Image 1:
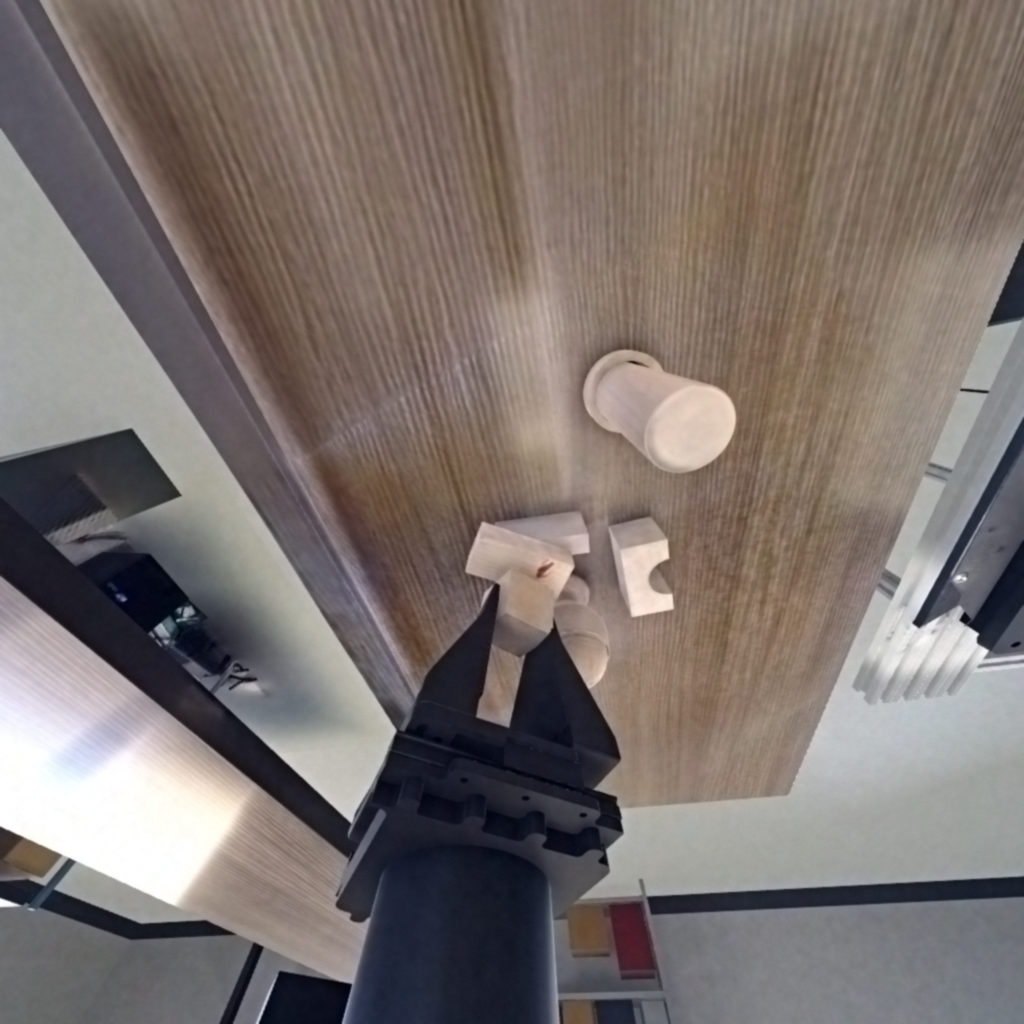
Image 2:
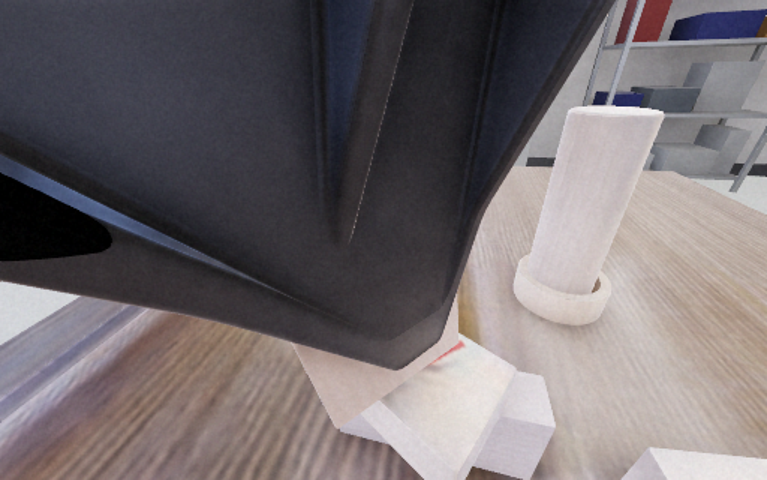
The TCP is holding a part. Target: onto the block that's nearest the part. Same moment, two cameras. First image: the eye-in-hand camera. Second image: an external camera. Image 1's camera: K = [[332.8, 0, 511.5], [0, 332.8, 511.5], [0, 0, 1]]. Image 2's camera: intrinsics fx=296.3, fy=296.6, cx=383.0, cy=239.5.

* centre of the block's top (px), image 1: (520, 569)
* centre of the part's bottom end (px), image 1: (518, 591)
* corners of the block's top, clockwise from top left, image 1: (480, 534), (577, 566), (556, 600), (464, 572)
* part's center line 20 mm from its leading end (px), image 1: (514, 619)
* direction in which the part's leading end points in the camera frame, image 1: [0.13, -0.57, 0.81]
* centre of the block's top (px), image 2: (387, 335)
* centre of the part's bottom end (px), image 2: (365, 337)
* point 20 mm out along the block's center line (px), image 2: (385, 275)
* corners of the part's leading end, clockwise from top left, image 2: (286, 332), (381, 277), (459, 343), (340, 437)
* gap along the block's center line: 8.5 mm
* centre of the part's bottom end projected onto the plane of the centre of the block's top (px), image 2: (367, 361)
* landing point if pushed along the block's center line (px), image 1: (518, 581)
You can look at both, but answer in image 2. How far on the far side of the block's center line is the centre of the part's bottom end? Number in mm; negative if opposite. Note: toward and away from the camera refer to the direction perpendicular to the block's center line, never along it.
-7.9
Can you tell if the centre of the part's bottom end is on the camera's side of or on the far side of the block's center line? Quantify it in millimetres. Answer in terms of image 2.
7.9 mm to the camera's side
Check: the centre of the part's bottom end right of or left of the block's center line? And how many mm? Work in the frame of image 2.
5.3 mm left
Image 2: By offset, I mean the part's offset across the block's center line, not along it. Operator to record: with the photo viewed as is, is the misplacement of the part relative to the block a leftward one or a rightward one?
Leftward
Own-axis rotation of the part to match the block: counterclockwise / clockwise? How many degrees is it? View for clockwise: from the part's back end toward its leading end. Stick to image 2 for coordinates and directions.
12 degrees counterclockwise
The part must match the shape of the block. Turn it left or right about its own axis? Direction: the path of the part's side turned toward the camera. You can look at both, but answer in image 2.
right
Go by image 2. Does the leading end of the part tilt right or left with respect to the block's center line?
right
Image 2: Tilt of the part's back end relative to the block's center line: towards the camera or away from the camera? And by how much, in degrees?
3 degrees towards
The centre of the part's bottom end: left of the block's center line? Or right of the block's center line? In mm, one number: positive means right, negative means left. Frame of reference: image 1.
-1.6
